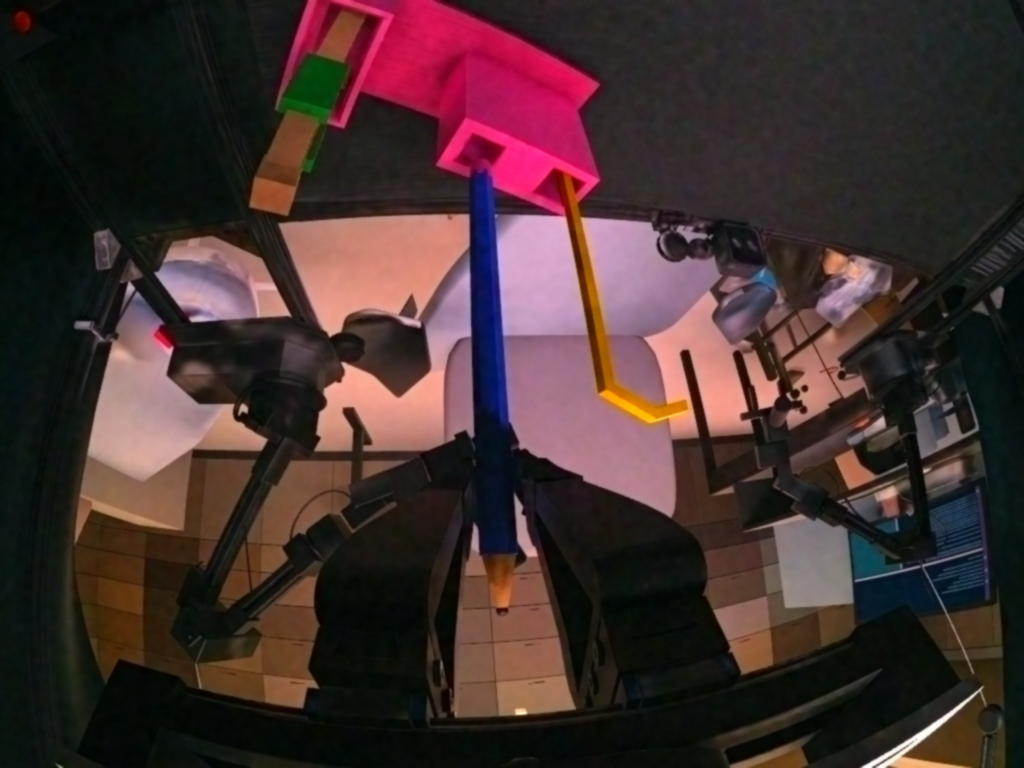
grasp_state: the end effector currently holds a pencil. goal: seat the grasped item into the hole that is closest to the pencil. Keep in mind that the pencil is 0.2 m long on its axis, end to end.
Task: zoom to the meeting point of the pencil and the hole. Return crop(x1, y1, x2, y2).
crop(430, 90, 540, 200)
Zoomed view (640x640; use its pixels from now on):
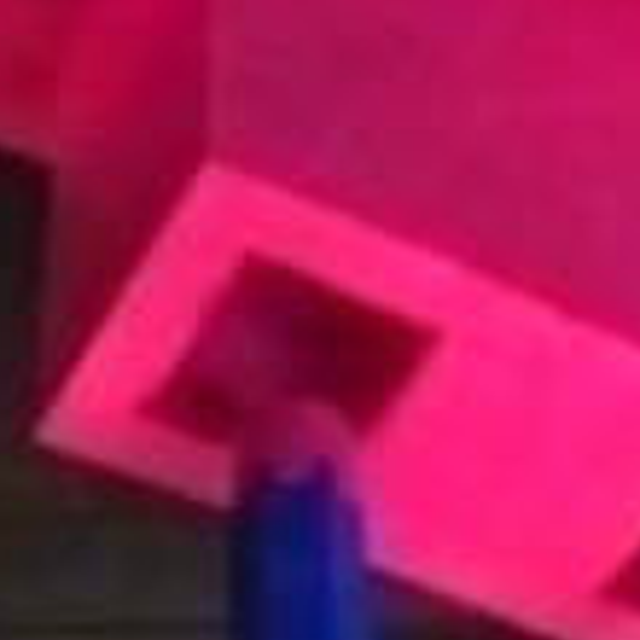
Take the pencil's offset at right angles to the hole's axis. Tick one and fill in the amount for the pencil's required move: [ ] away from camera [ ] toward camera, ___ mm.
Toward camera, 1.9 mm
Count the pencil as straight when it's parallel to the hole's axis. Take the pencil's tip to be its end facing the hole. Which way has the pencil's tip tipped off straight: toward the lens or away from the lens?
Away from the lens, by 4°.
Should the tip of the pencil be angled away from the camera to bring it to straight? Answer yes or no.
no
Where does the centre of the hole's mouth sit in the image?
(287, 372)
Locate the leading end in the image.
(293, 440)
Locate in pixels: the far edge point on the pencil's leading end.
(295, 488)
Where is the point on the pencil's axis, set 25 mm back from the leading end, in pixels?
(299, 610)
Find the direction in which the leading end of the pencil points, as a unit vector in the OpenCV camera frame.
[-0.07, -0.88, 0.48]
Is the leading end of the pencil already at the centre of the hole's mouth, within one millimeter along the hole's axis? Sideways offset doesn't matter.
no
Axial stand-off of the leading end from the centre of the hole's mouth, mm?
7.8 mm
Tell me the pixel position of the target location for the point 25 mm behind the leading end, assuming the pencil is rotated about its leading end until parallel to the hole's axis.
(301, 626)
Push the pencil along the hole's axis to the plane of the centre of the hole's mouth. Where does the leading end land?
(291, 388)
